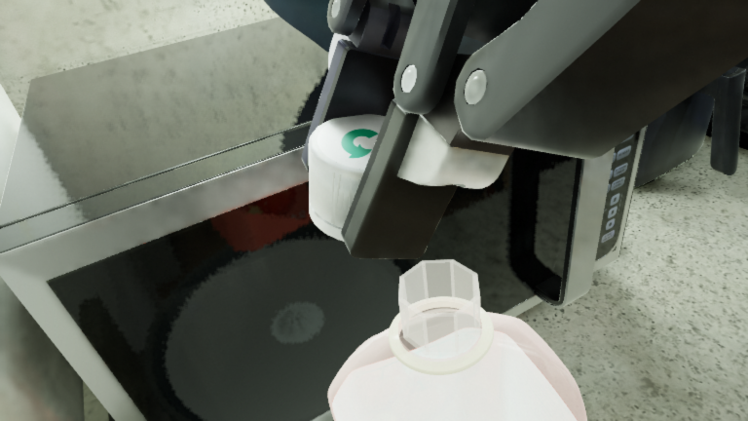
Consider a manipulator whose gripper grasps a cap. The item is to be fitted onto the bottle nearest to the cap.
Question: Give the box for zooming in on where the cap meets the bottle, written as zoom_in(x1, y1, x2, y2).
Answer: zoom_in(240, 30, 570, 360)
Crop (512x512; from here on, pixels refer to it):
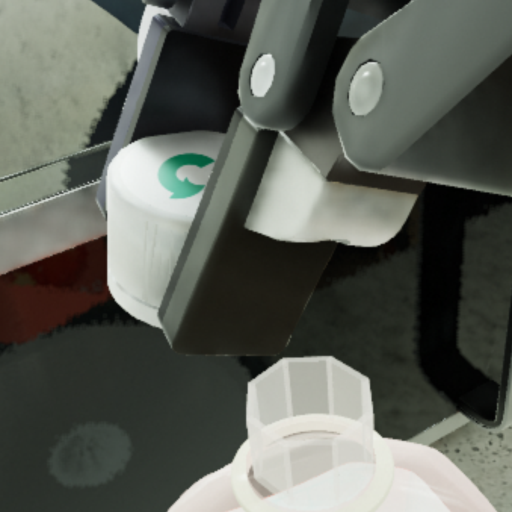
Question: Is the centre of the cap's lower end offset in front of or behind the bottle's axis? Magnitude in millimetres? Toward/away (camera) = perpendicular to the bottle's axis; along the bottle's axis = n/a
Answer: behind, 6.6 mm
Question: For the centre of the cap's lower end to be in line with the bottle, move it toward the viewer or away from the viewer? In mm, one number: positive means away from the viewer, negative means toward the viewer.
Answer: -6.6
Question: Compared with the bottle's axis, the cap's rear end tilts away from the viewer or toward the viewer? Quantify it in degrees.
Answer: toward, 4 deg
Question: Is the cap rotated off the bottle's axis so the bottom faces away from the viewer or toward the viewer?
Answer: away
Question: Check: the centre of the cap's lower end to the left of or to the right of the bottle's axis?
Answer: left
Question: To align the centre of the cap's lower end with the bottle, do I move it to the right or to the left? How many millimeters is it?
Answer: right, 17.8 mm
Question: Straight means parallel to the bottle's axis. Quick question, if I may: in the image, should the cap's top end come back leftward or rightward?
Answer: It should come back 9° leftward.
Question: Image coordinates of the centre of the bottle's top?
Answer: [308, 398]
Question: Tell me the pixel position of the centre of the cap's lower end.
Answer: [197, 279]
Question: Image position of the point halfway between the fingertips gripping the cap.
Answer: [179, 275]
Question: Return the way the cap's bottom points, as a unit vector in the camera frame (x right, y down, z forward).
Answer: [-0.04, 0.77, 0.64]
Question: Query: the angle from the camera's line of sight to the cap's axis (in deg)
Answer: 50 deg
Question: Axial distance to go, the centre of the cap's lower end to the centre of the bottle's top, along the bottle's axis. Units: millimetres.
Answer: 26.0 mm
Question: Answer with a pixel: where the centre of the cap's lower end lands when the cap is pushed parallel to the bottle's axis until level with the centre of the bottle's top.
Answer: [214, 385]
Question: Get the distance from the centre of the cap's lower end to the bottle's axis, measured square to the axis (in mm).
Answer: 19.0 mm
